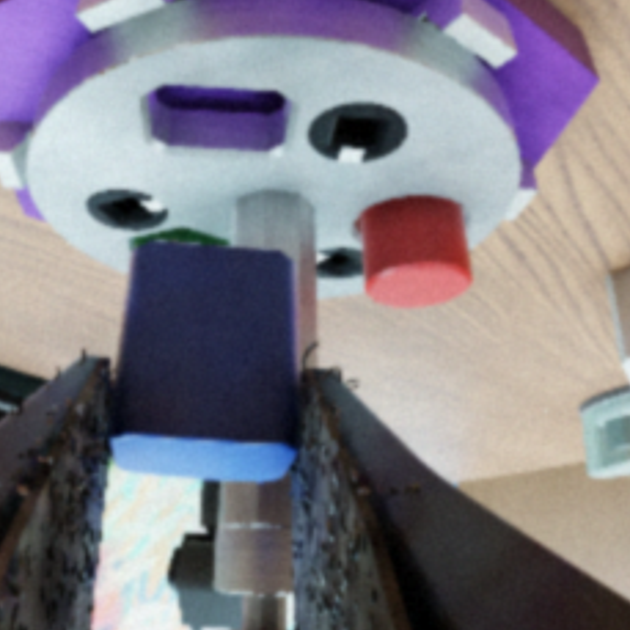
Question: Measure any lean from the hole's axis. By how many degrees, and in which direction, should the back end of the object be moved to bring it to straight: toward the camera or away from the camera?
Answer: 9°, away from the camera

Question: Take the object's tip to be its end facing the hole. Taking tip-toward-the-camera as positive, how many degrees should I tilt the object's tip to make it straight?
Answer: 9 degrees

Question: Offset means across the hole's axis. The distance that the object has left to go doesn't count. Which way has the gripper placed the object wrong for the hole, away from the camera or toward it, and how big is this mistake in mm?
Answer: Toward the camera, 3.6 mm.
